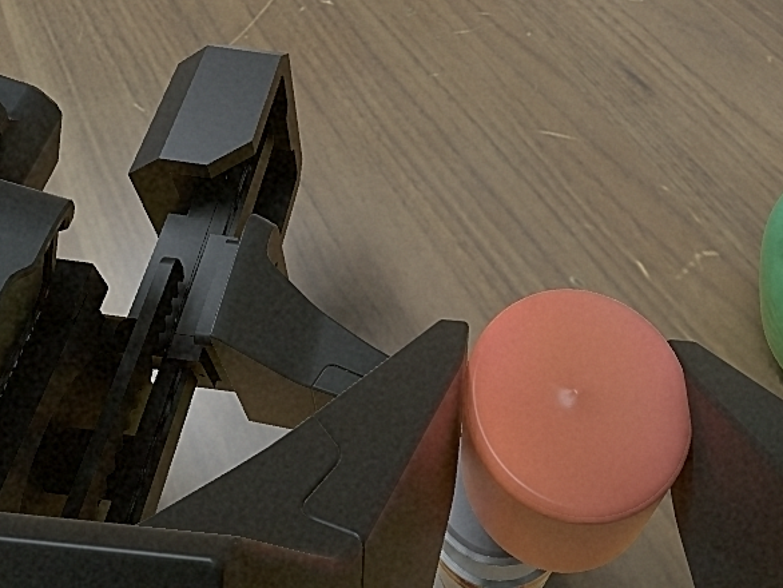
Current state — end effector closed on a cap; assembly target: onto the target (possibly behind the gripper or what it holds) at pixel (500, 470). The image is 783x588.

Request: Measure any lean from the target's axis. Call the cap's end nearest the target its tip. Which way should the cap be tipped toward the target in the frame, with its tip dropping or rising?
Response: rising
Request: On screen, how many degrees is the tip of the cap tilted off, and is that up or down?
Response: 4°, down
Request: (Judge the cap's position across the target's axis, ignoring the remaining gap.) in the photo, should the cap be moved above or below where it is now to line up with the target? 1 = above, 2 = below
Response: 1
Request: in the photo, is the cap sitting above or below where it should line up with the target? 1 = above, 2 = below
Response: 2
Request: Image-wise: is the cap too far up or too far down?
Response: Too far down
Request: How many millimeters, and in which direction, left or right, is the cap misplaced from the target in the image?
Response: 7.7 mm, right
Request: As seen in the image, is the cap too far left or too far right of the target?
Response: Too far right
